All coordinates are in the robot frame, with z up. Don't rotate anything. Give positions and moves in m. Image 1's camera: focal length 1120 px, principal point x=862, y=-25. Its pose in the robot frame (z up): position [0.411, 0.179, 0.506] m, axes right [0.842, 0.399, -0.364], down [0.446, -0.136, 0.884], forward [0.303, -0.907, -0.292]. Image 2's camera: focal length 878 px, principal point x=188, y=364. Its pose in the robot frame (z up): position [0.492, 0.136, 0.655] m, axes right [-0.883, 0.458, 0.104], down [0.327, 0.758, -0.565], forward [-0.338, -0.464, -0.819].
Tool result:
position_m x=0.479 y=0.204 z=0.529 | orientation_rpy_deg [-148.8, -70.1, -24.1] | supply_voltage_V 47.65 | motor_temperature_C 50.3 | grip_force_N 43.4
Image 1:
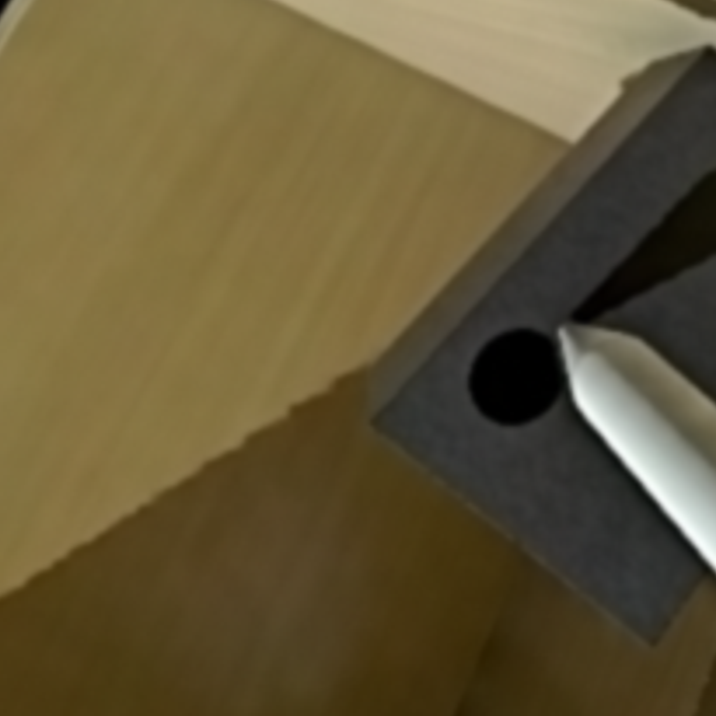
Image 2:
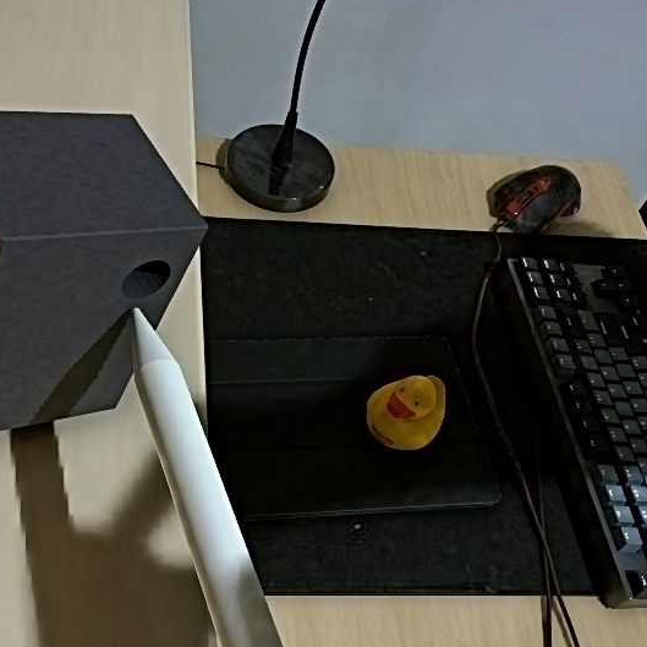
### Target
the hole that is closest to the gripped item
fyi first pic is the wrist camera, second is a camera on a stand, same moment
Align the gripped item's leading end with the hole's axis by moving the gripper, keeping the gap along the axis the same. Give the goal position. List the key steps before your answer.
Now at x=0.479 y=0.204 z=0.529
Move by x=-0.003 y=0.000 z=0.007
x: 0.479 - 0.003 = 0.476
y: 0.204 + 0.000 = 0.204
z: 0.529 + 0.007 = 0.536
=> x=0.476 y=0.204 z=0.536
